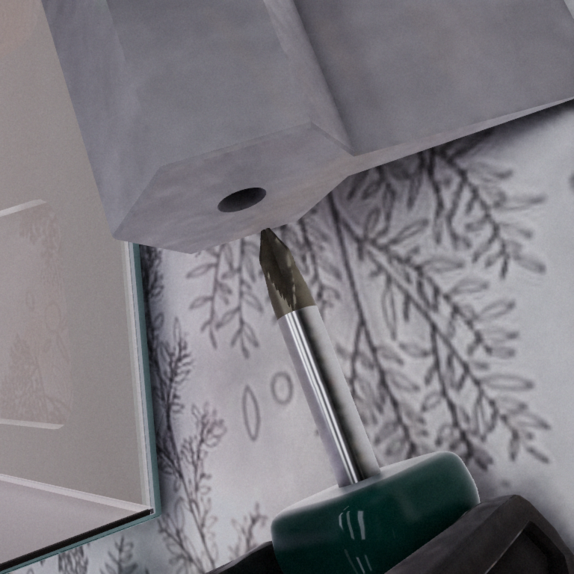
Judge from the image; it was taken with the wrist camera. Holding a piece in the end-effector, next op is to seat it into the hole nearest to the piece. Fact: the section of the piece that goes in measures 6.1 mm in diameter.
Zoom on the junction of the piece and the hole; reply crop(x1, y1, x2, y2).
crop(100, 150, 400, 450)
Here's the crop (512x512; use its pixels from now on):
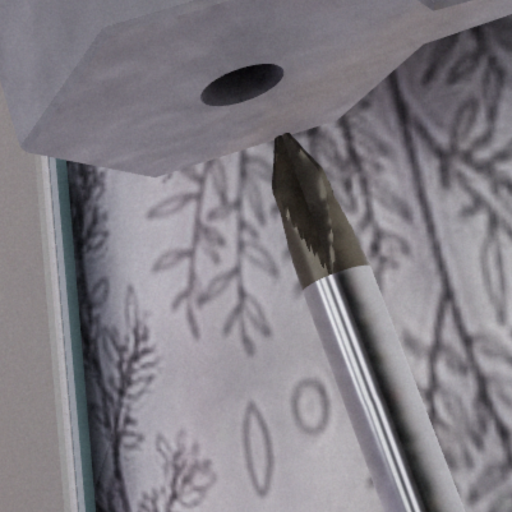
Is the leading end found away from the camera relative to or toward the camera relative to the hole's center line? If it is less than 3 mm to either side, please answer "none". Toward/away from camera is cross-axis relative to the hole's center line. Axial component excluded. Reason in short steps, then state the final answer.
Leading end at (282, 136), hole at (242, 85)
Gap along the axis ≈ 2.8 mm
Pushed straight in, it lands at (271, 107)
Its miss has a component of 30.3 px away from the camera
Scale that way ≈ 4.28 px/mm
Offset = 30.3 / 4.28 = 7.1 mm
=> away
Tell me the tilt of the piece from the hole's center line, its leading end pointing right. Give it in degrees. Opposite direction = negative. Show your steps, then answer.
Leading end at (282, 136)
30 mm back along its center line: (408, 471)
If it were straight, that would be at (403, 473)
The difference has a component of 6.2 px right
At about 12.48 px/mm, that's 6.2 / 12.48 = 0.5 mm
Its rear end leans asin(0.5 / 30) = 1° that way, so its leading end points left
=> -1
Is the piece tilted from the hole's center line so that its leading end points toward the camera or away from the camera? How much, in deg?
toward, 1°
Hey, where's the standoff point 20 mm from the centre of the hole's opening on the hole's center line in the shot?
(324, 316)
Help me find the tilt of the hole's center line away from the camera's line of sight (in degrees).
68°
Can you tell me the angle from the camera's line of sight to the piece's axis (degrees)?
72°
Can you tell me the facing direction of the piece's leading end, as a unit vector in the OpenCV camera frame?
[-0.35, -0.91, 0.22]
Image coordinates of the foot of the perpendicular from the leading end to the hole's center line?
(253, 117)
